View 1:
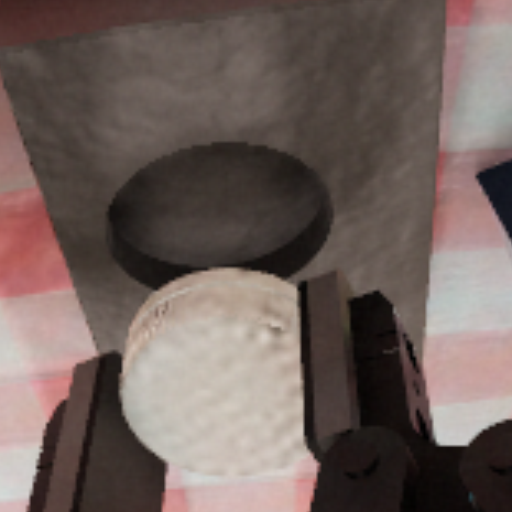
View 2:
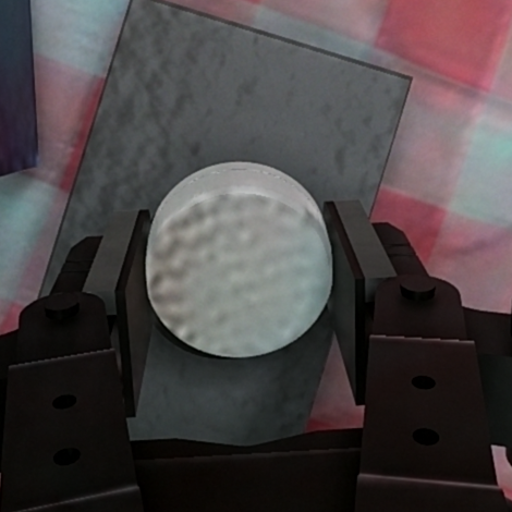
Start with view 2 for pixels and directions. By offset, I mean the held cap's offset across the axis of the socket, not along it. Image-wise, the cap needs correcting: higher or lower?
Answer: Lower

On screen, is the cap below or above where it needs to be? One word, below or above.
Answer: above

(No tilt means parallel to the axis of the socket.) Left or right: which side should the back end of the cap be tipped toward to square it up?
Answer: Left

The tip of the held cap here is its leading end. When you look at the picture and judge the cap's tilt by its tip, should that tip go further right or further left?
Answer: The tip should go further right.

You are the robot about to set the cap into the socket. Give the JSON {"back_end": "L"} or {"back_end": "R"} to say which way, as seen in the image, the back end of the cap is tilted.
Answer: {"back_end": "R"}

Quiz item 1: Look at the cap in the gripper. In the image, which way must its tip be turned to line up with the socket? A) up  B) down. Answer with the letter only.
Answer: B

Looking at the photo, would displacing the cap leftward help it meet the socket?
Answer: Yes

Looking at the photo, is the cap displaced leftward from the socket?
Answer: No
